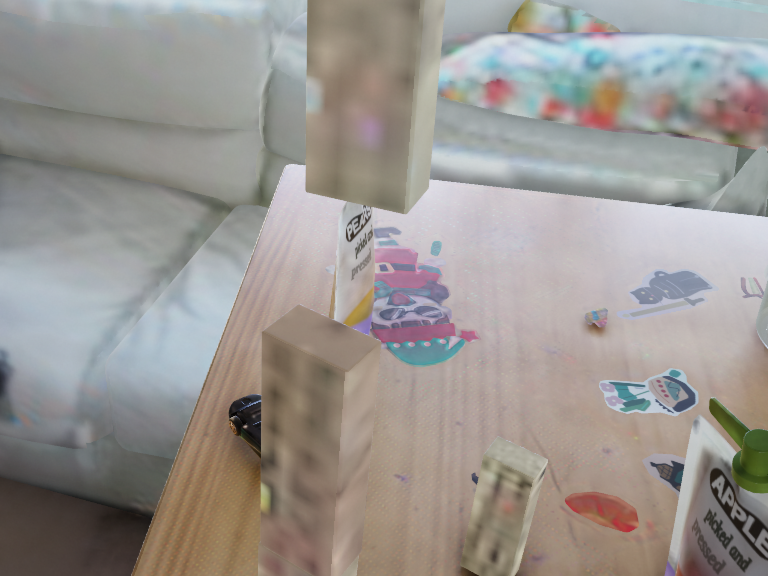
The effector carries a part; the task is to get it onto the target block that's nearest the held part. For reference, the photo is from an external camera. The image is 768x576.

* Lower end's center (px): x=367, y=191
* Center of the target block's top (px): x=321, y=335
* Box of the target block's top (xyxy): [259, 301, 383, 373]
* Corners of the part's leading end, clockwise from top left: x=304, y=193, x=331, y=168, x=429, y=189, x=407, y=216
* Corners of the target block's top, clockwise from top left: x=259, y=330, x=298, y=301, x=383, y=340, x=347, y=373
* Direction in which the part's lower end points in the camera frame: [-0.05, 0.85, 0.53]
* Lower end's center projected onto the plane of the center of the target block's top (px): x=358, y=306
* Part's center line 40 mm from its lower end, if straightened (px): x=381, y=18
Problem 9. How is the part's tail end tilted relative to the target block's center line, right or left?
Left
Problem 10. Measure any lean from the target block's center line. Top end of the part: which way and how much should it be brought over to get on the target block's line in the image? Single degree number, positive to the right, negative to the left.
2.0°
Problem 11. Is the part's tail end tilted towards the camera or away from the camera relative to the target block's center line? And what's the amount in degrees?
Away, 2.5 degrees
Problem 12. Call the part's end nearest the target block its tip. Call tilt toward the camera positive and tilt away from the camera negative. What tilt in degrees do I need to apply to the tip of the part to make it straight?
-2.5°
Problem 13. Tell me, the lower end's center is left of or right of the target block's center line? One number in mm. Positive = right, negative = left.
+8
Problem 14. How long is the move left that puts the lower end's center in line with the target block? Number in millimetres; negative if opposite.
+8
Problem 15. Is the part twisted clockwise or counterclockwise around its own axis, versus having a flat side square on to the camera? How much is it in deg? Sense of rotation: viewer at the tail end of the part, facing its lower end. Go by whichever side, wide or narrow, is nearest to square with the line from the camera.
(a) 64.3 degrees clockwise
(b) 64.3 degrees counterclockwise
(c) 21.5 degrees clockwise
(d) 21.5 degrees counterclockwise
c
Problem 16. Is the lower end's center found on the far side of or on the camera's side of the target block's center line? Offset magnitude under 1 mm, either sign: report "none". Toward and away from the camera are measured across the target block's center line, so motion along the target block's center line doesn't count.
Far side
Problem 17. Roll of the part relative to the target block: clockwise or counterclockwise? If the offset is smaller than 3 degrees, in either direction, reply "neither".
Counterclockwise
